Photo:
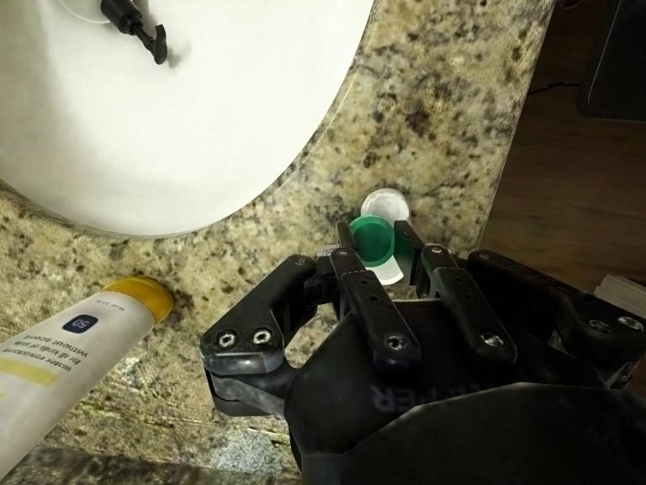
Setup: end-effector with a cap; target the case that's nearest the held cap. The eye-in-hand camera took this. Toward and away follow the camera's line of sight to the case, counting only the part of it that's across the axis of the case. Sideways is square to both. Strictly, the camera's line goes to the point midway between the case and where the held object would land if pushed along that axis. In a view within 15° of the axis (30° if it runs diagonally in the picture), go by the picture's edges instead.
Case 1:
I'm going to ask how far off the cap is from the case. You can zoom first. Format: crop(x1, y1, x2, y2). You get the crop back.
crop(290, 160, 440, 310)
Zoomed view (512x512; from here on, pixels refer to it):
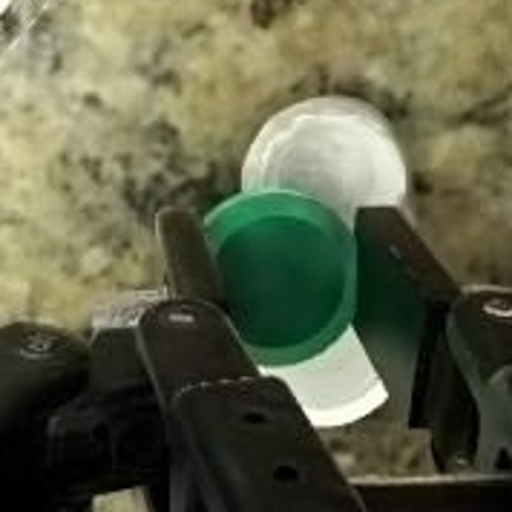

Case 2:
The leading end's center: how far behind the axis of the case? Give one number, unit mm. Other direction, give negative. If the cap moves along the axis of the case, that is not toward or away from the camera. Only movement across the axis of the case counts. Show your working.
Leading end at (266, 272), case at (332, 186)
Gap along the axis ≈ 9.3 mm
Pushed straight on, it lands at (261, 257)
Its miss has a component of 31.0 px away from the viewer
Scale that way ≈ 5.11 px/mm
Offset = 31.0 / 5.11 = 6.1 mm
Answer: 6.1

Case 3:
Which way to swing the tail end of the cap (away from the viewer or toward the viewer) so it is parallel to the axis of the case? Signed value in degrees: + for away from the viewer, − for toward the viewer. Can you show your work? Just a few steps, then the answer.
If it were straight, the cap would be seen about 19° from end-on
It's seen about 16° from end-on
Its tail end leans 19 - 16 = 3° toward the viewer, so its leading end points away from the viewer
Answer: 3
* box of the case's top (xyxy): [259, 114, 405, 256]
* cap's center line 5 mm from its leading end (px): (272, 278)
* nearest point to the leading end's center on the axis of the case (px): (341, 198)
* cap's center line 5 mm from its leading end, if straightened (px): (269, 281)
